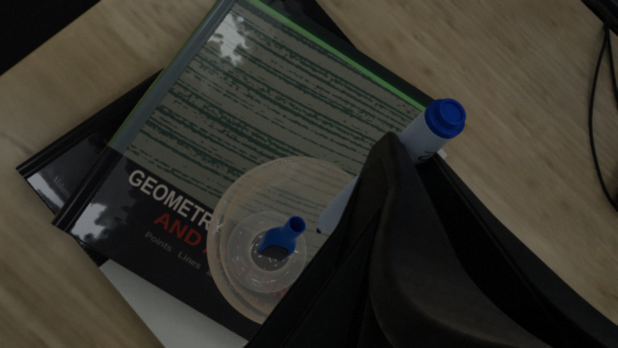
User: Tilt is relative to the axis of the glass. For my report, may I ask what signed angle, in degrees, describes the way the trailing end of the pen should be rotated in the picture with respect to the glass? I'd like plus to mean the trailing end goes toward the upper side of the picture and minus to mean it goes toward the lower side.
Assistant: -12°

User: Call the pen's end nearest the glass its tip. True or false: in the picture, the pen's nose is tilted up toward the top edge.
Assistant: False

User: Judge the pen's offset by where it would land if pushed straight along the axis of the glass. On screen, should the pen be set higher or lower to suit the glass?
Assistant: lower

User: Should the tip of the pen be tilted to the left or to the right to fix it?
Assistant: The tip should be tilted to the right.

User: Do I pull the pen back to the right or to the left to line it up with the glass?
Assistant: left

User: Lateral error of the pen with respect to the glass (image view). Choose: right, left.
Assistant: Right
